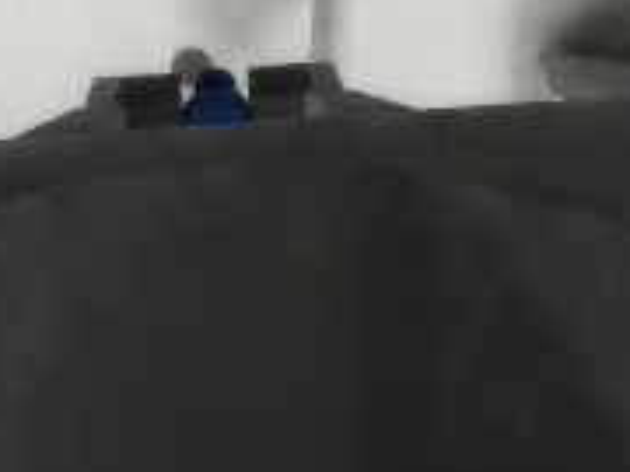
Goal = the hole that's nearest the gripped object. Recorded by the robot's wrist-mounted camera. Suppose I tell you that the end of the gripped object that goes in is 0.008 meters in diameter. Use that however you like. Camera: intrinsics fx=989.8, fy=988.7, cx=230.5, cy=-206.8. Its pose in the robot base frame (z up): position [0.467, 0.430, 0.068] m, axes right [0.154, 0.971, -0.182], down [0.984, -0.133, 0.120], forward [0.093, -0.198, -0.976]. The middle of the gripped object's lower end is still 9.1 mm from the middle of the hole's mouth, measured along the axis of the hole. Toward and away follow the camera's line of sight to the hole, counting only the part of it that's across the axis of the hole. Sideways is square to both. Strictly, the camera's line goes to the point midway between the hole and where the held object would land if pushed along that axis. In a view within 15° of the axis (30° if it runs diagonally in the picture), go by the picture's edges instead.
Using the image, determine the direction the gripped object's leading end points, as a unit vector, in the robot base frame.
[0.10, -0.23, -0.97]
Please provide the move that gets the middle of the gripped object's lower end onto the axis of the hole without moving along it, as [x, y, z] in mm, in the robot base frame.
[-0.8, -6.7, 0.0]
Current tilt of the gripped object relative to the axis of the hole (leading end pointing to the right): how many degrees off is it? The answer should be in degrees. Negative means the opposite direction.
-7
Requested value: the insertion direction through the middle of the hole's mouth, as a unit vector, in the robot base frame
[0.00, 0.00, -1.00]
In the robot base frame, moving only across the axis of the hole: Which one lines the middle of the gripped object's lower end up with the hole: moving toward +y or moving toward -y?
-y
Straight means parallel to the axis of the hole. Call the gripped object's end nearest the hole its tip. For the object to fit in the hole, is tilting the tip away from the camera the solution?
No
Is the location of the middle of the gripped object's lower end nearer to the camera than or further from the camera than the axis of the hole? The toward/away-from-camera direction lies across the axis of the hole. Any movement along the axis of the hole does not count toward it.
Nearer
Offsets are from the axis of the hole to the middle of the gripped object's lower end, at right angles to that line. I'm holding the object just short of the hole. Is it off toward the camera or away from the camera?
It's off toward the camera.
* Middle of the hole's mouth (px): (191, 67)
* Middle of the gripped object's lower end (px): (215, 87)
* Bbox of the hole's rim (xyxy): [171, 47, 211, 87]
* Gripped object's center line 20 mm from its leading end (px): (216, 121)
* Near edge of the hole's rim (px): (200, 50)
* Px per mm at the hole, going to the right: 5.0
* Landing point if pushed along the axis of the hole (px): (224, 68)
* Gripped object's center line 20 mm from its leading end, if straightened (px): (191, 136)
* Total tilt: 14 deg
